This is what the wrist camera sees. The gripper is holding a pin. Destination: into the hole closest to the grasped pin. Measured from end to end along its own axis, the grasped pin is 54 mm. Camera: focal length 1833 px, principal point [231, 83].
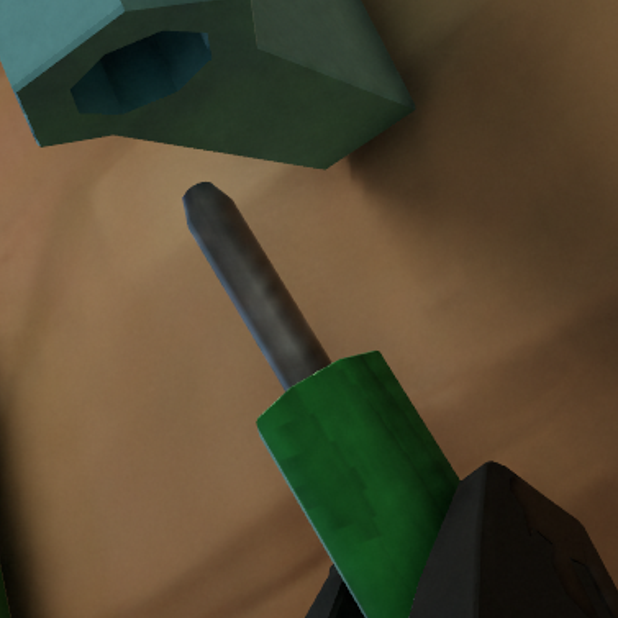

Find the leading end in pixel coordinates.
[195, 189]
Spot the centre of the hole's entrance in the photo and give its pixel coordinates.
[142, 73]
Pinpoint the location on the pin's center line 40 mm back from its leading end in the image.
[413, 550]
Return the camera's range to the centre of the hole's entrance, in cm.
17.3 cm
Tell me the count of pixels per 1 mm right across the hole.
10.6
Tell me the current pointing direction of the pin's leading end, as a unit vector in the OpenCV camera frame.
[-0.49, -0.78, 0.40]
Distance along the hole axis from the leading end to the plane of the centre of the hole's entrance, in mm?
9 mm
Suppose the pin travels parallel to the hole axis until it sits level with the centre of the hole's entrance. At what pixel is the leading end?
[160, 111]
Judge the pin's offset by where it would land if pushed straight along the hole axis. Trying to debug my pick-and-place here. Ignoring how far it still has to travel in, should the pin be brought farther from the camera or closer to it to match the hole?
Closer
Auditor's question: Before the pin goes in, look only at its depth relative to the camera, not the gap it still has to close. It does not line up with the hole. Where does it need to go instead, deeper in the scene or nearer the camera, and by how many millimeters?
Nearer the camera, 10 mm
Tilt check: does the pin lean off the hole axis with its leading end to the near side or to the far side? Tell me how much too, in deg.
0°
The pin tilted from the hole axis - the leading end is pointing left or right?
left
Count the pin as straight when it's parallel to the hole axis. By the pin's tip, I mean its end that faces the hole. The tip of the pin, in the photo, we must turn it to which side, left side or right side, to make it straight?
right
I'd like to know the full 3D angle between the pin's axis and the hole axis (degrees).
6°
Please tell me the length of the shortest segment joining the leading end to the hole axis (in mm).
10 mm
